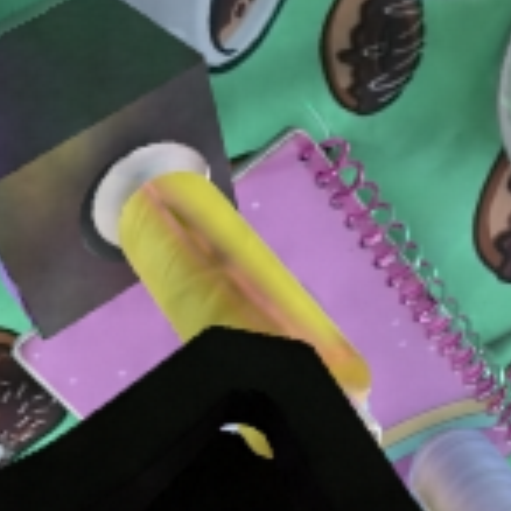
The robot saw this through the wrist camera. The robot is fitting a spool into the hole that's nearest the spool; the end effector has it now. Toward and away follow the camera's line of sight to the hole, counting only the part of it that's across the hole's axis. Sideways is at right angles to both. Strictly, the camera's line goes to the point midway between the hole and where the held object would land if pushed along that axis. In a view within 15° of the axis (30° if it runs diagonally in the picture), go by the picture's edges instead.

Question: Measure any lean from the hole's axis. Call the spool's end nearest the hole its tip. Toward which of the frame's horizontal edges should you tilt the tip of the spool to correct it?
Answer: Toward the bottom edge
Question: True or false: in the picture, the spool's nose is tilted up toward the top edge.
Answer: True
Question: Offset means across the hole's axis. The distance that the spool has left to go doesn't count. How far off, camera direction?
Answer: 5.9 mm too close to the camera.
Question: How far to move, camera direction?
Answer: 5.9 mm away from the camera.
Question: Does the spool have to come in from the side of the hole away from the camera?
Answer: No
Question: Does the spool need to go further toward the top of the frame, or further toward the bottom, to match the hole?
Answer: Further toward the bottom
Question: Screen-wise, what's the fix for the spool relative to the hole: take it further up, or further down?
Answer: Take it further down on the screen.
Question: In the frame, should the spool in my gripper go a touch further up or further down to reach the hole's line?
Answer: down
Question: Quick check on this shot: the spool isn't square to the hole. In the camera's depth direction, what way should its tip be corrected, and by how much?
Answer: Toward the camera, 6°
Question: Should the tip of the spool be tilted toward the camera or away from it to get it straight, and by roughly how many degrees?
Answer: Toward the camera, 6°
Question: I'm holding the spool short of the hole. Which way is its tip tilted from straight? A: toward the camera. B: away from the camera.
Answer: B
